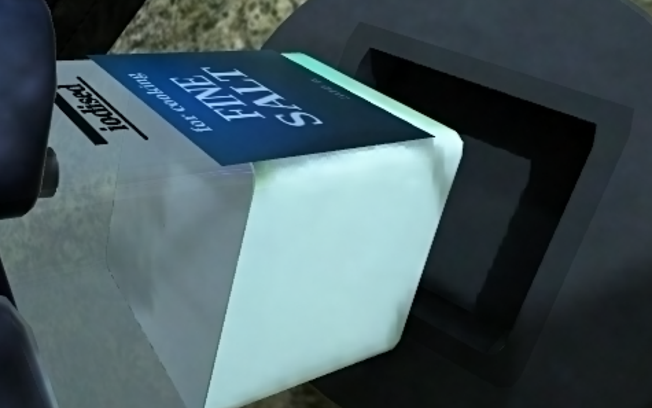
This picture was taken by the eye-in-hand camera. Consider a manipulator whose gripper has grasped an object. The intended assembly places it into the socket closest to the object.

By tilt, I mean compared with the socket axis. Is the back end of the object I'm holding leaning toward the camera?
No.
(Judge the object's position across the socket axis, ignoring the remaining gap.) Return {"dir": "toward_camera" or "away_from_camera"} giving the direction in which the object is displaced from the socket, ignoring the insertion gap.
{"dir": "away_from_camera"}
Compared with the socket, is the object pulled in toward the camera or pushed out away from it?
Pushed out
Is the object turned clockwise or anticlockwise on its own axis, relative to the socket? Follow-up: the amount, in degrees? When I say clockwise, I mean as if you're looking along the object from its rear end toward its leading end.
2 degrees clockwise
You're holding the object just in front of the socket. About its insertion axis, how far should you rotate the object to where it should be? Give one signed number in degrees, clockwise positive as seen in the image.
-2°
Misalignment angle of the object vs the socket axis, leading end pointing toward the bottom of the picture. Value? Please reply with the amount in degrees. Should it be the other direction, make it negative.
-2
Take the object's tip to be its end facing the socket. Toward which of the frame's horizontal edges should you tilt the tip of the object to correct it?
Toward the bottom edge
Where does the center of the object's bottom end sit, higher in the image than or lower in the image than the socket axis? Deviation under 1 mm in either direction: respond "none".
higher
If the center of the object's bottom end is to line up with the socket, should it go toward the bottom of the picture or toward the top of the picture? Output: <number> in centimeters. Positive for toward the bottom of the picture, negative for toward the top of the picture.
+0.42
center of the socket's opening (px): (427, 193)
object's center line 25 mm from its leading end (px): (288, 202)
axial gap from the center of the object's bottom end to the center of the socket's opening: 2.16 cm
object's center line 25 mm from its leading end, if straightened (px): (315, 195)
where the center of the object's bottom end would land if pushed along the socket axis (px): (368, 188)
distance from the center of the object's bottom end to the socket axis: 2.03 cm
